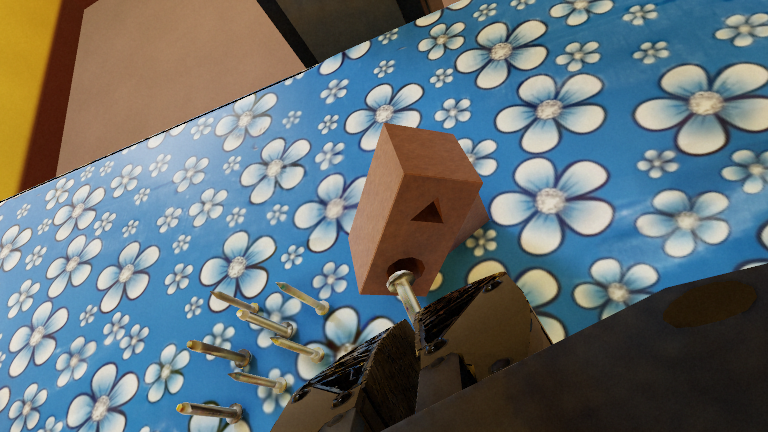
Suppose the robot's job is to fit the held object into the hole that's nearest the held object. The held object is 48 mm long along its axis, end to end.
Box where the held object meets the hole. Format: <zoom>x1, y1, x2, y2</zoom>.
<zoom>330, 210, 450, 330</zoom>
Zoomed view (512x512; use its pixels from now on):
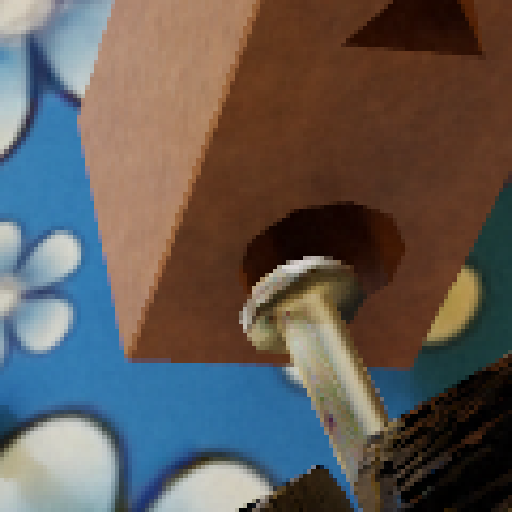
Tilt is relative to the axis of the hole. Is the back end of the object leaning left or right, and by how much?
Right, 7.1°
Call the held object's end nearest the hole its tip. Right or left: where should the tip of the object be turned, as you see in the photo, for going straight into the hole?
right
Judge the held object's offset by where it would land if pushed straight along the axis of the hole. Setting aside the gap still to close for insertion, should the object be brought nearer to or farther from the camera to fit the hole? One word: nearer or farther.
farther
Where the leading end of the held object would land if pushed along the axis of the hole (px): (276, 231)
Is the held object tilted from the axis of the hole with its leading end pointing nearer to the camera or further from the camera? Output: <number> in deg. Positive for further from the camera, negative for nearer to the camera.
-7.0
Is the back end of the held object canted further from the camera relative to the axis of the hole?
Yes
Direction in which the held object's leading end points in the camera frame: [-0.34, -0.68, 0.65]
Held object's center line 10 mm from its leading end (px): (333, 372)
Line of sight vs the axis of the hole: 49.8°
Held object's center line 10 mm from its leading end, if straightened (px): (317, 369)
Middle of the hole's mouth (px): (322, 262)
